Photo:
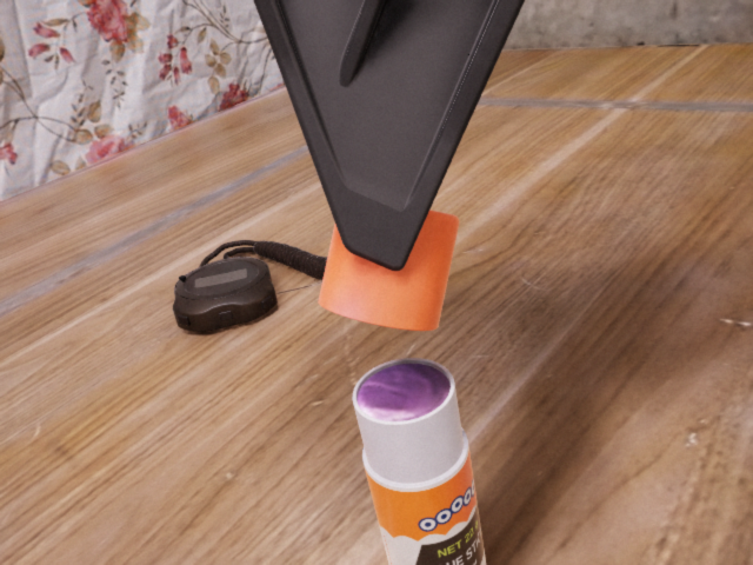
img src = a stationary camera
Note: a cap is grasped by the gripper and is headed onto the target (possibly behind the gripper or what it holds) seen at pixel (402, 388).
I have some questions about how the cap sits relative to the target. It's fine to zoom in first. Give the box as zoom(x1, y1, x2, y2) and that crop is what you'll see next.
zoom(230, 240, 500, 510)
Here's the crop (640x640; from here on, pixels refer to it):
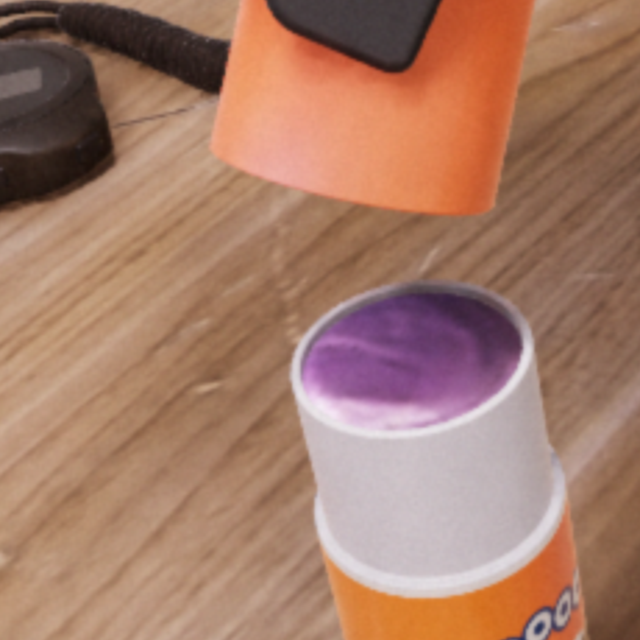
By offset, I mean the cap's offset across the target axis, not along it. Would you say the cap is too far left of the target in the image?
Yes
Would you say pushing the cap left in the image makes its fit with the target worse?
Yes
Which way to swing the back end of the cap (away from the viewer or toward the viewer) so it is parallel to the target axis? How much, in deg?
Toward, 21 degrees
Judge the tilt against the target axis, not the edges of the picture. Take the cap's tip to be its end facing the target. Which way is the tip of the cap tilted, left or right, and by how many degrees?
Left, 23 degrees
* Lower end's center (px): [351, 175]
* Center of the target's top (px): [410, 352]
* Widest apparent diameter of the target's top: 245 px
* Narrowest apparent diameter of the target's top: 154 px
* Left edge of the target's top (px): [289, 376]
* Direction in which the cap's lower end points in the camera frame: [-0.20, 0.97, 0.12]
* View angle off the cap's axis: 80 degrees
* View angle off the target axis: 52 degrees
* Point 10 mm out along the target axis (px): [394, 271]
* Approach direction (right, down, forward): [0.17, 0.86, 0.48]
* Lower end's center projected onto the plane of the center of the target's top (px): [389, 355]
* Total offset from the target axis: 2.2 mm
